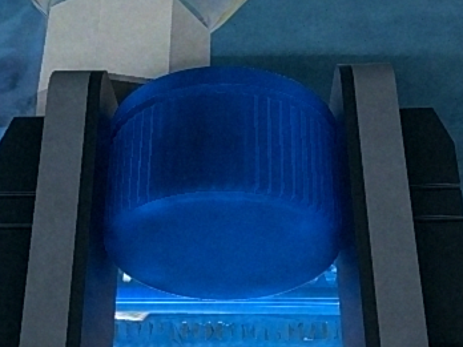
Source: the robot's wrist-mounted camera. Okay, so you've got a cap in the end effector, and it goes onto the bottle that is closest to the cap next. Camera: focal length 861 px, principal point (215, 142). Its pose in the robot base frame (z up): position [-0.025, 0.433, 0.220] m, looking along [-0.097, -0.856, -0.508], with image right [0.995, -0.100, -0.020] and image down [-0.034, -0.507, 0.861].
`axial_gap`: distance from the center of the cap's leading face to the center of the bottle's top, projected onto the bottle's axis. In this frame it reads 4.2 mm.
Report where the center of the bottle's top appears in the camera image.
(120, 122)
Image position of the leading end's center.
(223, 136)
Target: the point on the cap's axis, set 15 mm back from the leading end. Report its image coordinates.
(222, 234)
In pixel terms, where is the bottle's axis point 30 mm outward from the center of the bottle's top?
(102, 327)
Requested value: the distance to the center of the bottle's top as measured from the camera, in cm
12.3 cm
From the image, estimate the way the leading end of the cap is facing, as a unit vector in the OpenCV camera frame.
[0.01, -0.82, 0.57]
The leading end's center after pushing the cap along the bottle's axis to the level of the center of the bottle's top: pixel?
(224, 110)
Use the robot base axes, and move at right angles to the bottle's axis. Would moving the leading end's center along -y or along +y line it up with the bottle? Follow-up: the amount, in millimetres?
-y, 1.9 mm
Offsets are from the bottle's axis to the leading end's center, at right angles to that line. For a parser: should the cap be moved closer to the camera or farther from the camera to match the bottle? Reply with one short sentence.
It should be moved farther from the camera.
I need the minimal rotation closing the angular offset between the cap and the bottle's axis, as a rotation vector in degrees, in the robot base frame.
[4, -1, 0]
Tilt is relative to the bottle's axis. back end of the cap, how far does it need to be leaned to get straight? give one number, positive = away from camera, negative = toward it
+4°
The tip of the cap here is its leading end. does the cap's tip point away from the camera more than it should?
yes
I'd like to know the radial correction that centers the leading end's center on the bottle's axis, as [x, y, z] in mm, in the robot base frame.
[-14.9, -1.9, 0.0]
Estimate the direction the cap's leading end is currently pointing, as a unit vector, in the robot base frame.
[-0.01, -0.07, -1.00]
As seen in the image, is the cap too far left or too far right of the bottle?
Too far right
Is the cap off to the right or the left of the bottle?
It's off to the right.
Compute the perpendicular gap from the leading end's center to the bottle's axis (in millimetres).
15.0 mm
